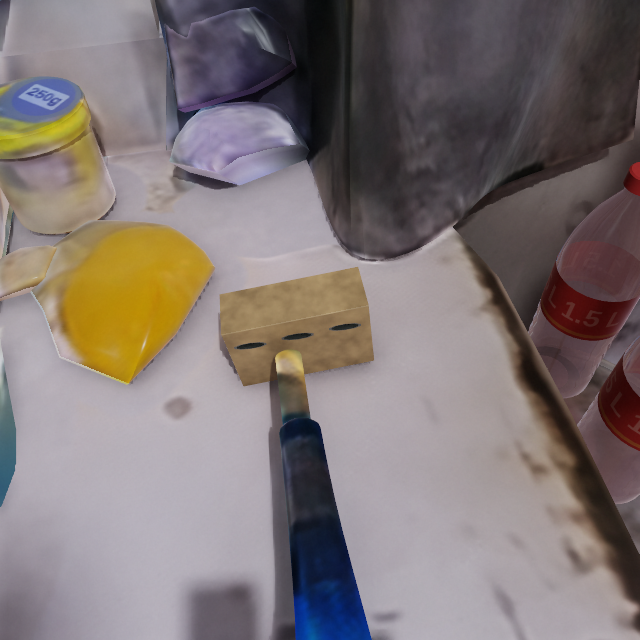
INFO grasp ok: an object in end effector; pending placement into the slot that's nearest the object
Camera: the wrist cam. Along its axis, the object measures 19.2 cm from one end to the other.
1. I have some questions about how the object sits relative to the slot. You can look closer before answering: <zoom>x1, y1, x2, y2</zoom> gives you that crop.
<zoom>210, 310, 330, 430</zoom>
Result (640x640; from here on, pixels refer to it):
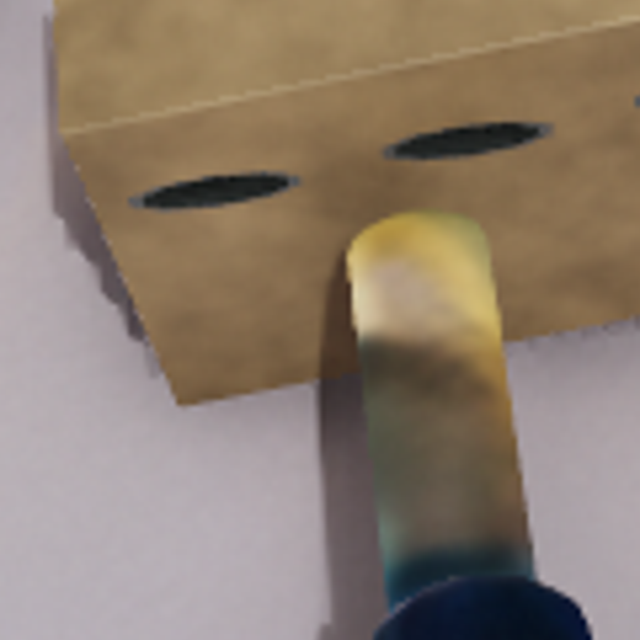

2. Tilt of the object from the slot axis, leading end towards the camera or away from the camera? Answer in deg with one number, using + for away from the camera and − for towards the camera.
+9

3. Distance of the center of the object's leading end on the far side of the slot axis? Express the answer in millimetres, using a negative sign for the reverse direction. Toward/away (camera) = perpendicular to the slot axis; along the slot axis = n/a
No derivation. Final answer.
+2

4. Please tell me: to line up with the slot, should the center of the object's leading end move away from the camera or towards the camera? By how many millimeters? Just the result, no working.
Towards, 2 mm

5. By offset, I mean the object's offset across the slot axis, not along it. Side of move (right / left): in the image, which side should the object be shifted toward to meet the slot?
Right

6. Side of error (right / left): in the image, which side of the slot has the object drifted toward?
Left
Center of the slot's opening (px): [467, 141]
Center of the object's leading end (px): [412, 212]
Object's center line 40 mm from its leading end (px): [456, 531]
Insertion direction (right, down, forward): [-0.14, -0.75, 0.65]
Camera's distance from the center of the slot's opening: 28.9 cm
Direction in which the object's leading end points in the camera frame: [-0.13, -0.63, 0.76]
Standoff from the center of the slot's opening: 6 mm
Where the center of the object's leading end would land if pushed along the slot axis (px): [406, 163]
